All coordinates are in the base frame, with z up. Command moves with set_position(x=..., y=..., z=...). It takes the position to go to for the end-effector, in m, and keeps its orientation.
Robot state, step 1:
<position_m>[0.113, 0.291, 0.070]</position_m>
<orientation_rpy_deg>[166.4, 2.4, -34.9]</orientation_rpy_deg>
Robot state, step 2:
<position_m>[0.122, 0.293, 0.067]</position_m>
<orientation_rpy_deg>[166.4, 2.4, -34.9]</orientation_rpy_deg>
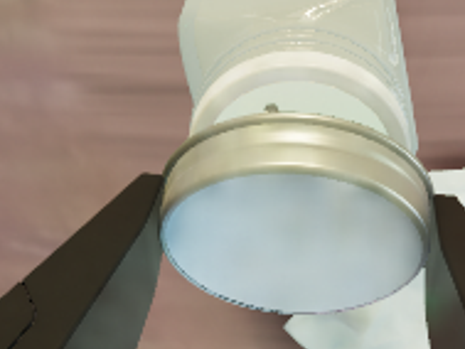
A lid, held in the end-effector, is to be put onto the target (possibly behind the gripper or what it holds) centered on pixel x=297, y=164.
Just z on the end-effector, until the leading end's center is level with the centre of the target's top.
set_position(x=0.122, y=0.293, z=0.057)
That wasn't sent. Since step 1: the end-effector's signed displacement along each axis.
[0.009, 0.002, -0.003]
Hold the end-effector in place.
set_position(x=0.122, y=0.293, z=0.067)
